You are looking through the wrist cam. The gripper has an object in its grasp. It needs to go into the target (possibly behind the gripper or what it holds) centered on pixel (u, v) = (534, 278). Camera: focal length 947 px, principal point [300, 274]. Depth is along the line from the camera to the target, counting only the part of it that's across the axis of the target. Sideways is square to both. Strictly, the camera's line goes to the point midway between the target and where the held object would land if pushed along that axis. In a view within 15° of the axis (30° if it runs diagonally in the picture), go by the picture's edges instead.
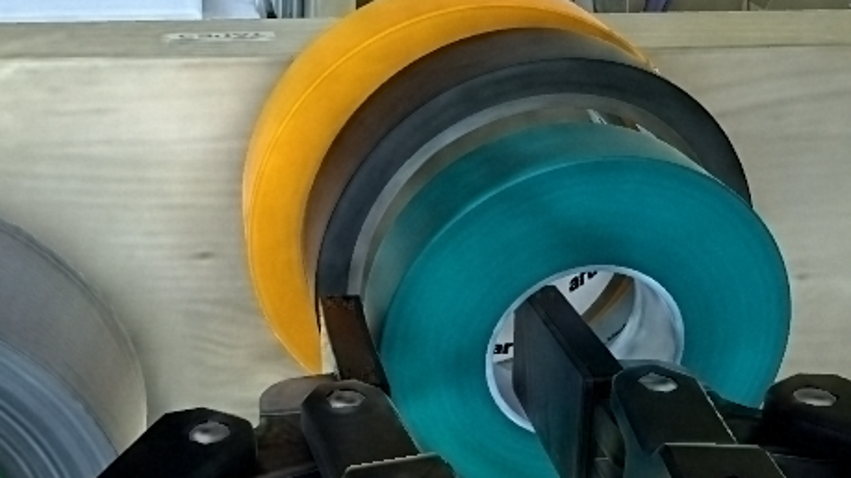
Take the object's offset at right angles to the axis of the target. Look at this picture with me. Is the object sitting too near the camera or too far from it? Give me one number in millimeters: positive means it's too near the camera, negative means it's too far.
+5.2 mm

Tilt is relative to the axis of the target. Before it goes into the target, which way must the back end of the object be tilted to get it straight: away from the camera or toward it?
The back end must be tilted 4° away from the camera.

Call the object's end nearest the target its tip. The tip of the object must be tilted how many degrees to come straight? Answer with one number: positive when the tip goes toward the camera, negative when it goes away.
+4°

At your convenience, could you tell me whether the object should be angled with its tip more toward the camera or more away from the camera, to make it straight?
Toward
